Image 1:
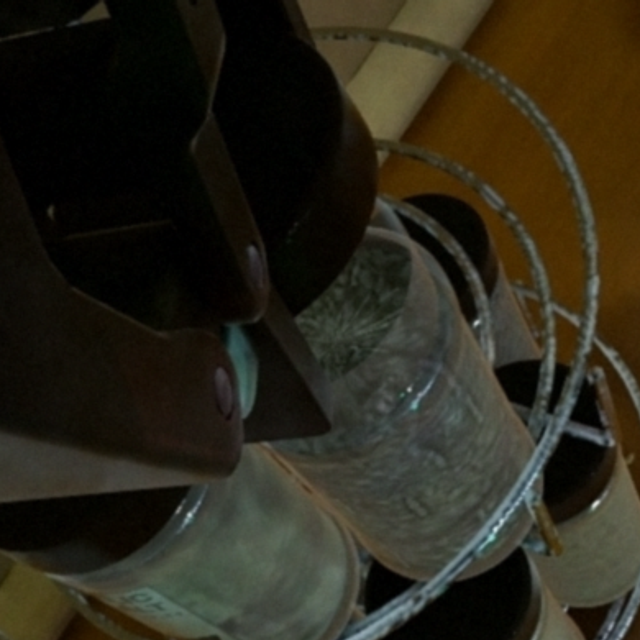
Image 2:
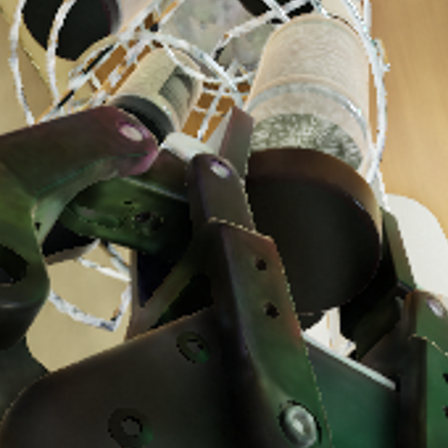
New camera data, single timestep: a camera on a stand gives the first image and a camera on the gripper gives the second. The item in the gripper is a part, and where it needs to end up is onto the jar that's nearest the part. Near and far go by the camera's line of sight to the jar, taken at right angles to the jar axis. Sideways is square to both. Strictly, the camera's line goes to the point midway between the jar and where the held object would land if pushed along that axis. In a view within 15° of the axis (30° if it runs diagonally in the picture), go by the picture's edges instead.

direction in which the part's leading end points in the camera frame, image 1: [0.42, 0.36, 0.83]

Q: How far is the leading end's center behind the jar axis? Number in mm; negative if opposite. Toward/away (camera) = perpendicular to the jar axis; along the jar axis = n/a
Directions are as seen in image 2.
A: +0.2
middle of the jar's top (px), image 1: (326, 332)
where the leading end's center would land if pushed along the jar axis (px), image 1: (328, 337)
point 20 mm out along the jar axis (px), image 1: (278, 269)

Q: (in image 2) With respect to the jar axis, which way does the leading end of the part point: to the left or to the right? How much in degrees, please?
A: 0.2° right

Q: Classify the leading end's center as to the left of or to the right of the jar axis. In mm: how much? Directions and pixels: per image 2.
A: 1.0 mm right

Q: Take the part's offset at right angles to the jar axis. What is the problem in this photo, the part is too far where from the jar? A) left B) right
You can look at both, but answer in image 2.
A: B

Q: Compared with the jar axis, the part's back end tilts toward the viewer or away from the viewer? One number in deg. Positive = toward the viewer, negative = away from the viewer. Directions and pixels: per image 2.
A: -2.5

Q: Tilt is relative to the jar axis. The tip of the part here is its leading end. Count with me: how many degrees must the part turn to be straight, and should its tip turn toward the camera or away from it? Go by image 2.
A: 2.5 degrees, away from the camera.
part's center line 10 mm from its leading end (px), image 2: (290, 244)
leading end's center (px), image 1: (233, 213)
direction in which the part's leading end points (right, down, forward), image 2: [0.09, -0.57, 0.82]
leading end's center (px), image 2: (294, 219)
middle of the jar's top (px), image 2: (301, 150)
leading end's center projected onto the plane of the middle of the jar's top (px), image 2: (304, 152)

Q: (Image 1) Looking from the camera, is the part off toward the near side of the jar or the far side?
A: Near side

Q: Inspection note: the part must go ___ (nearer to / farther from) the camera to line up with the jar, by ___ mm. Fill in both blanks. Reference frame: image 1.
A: Farther from, 1.0 mm
